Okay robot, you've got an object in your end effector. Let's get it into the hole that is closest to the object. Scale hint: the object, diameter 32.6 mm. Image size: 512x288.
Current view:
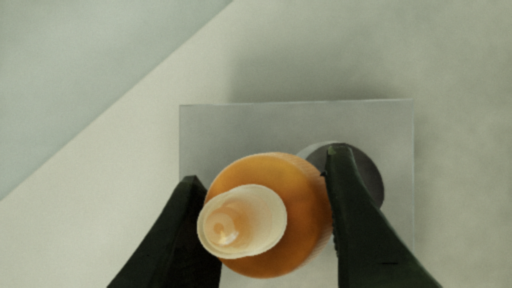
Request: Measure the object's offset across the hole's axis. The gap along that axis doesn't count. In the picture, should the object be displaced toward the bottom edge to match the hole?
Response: No
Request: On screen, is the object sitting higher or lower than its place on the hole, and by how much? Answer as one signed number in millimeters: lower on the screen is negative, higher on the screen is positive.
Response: -3.2 mm
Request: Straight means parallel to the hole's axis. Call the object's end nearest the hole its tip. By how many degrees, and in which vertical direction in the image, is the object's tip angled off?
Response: 5.0° down
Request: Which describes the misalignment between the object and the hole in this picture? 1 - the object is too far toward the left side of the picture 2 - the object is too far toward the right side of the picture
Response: 1
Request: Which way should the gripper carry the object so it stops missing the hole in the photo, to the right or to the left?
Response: It should carry it to the right.
